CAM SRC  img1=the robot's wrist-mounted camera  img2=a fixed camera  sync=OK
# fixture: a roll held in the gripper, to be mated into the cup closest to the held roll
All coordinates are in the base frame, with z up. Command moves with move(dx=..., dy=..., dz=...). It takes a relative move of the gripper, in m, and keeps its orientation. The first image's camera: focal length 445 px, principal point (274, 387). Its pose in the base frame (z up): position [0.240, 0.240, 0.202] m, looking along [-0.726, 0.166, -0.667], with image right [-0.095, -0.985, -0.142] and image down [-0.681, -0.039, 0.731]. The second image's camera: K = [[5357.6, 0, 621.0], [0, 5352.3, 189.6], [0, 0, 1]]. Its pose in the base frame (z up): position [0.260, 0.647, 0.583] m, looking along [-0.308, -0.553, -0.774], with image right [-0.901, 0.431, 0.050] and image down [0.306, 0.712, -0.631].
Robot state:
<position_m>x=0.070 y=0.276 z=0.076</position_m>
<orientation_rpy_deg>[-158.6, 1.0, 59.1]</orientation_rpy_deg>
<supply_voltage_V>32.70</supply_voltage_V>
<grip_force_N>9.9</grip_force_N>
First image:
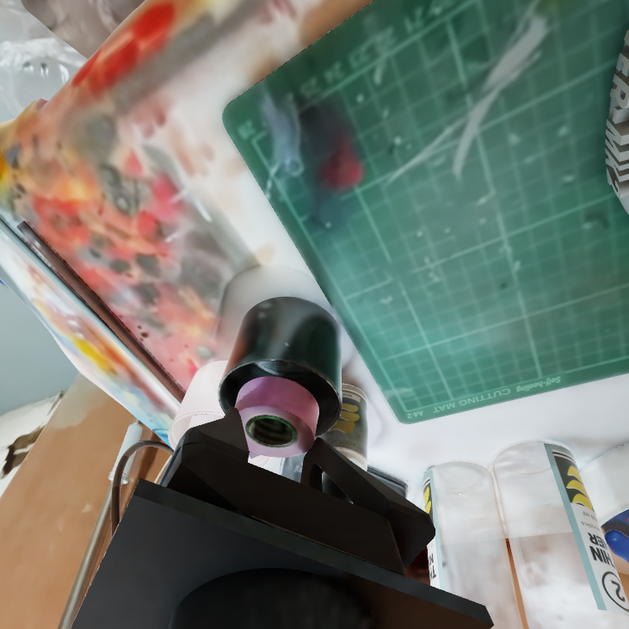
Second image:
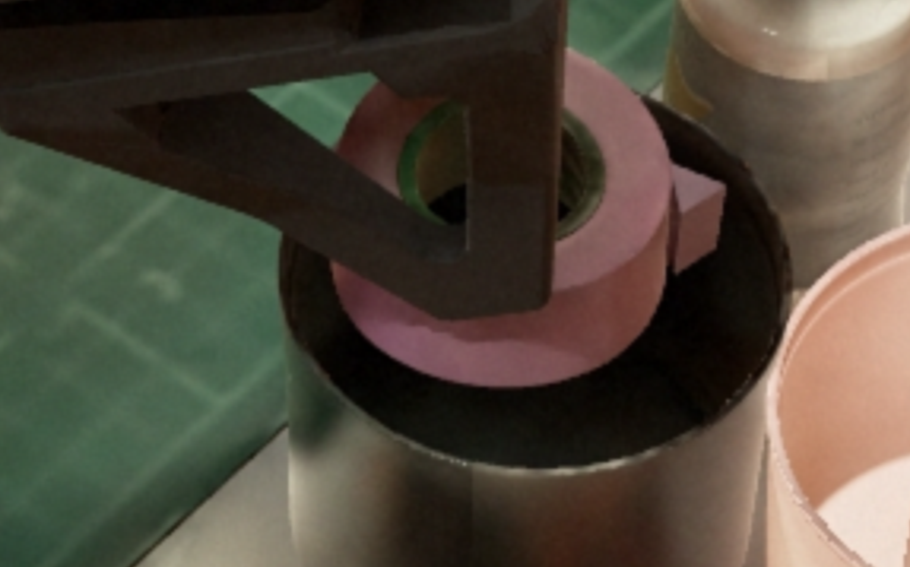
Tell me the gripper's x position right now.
0.070 m
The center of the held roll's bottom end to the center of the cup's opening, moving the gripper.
move(dx=-0.005, dy=0.001, dz=-0.004)
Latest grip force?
9.9 N
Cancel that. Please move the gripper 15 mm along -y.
move(dx=0.000, dy=-0.015, dz=0.000)
